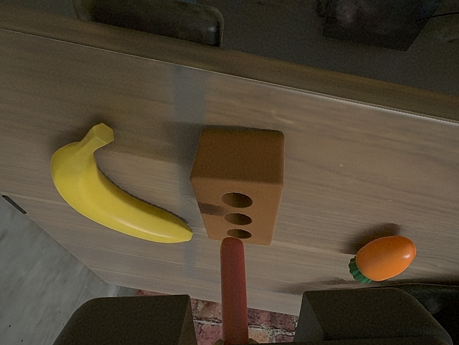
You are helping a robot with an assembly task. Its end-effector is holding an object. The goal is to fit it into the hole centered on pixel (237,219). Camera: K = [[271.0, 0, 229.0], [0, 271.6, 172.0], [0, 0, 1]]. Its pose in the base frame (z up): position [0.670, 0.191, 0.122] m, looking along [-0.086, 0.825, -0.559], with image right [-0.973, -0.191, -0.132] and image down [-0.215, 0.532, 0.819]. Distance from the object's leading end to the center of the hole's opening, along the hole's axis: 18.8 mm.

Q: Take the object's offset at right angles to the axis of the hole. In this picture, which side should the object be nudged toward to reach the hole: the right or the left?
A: It should be nudged toward the right.

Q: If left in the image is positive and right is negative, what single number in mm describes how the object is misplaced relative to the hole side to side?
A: +2 mm

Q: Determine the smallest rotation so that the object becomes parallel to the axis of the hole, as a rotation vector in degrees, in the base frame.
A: [-6, 4, 0]

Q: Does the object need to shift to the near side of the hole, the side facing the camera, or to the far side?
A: far

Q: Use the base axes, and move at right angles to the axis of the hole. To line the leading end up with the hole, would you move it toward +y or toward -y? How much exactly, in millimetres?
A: 9 mm +y

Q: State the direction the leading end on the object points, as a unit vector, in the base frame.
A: [0.07, 0.10, -0.99]

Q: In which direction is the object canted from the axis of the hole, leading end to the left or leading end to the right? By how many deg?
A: 5 degrees left

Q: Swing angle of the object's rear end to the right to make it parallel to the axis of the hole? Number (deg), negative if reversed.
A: -5

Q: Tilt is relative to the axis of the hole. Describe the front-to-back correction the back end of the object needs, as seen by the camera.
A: Leaning away from the camera
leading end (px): (231, 239)
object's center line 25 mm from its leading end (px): (229, 278)
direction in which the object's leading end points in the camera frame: [0.04, -0.77, 0.63]
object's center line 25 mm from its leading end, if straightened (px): (226, 279)
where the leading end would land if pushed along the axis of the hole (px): (235, 212)
